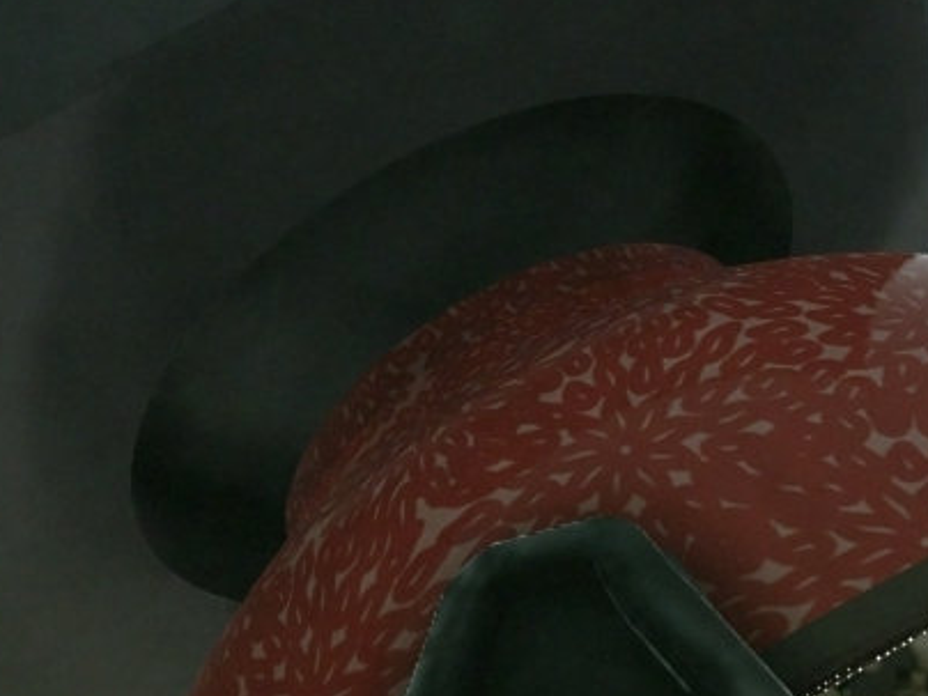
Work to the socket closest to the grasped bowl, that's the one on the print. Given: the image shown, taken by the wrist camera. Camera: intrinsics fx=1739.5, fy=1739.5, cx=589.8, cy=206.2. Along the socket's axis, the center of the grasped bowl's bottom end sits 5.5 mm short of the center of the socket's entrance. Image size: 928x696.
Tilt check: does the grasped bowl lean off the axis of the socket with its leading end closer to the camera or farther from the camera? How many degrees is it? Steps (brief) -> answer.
If it were straight, the grasped bowl would be seen about 60° from end-on
It's seen about 60° from end-on
Its tail end leans 60 - 60 = 0°
So: 0°

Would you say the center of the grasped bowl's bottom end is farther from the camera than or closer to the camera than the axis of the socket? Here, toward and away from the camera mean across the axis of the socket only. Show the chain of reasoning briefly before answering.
Leading end at (527, 429), socket at (486, 374)
Gap along the axis ≈ 5.5 mm
Pushed straight in, it lands at (503, 390)
Its miss has a component of 22.0 px farther from the camera
Scale that way ≈ 5.13 px/mm
Offset = 22.0 / 5.13 = 4.3 mm
So: farther

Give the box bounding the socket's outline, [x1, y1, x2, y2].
[133, 96, 791, 605]

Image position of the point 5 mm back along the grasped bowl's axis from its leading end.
(549, 466)

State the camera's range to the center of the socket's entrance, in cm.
17.8 cm

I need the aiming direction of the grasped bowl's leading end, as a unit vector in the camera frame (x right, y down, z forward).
[-0.47, -0.66, 0.58]

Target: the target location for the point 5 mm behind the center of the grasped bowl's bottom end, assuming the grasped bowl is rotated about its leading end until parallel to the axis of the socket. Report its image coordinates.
(549, 466)

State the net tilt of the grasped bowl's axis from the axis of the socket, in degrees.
1°
